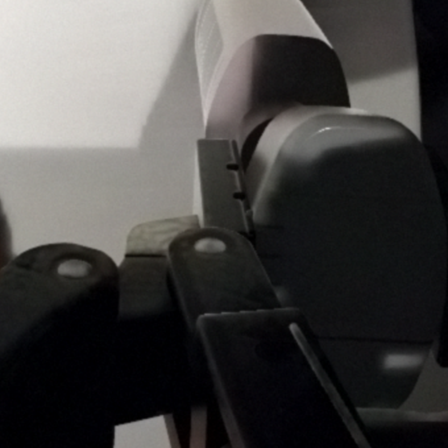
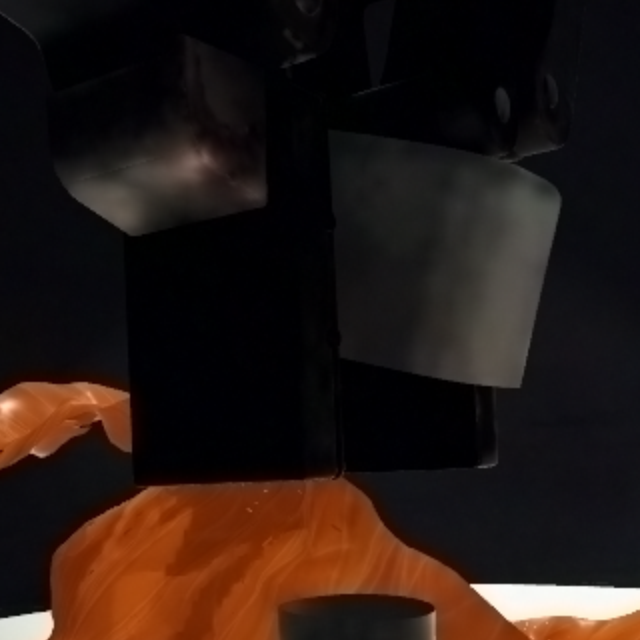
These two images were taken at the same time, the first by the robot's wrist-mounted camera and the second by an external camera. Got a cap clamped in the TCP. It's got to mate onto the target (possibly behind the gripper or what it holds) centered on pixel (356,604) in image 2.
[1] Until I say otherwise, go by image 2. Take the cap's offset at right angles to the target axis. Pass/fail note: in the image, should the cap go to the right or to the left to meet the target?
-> To the right
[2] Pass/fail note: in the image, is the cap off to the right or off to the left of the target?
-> Off to the left
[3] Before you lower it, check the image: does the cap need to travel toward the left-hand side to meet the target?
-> No
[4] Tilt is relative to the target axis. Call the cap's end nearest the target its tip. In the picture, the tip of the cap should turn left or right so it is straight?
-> right
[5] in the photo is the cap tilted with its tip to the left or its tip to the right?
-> left
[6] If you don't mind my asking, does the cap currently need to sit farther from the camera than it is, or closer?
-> farther
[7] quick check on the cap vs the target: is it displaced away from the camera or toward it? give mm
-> toward the camera, 0.8 mm
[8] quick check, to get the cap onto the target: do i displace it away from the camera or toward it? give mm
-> away from the camera, 0.8 mm
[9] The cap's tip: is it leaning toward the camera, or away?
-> away
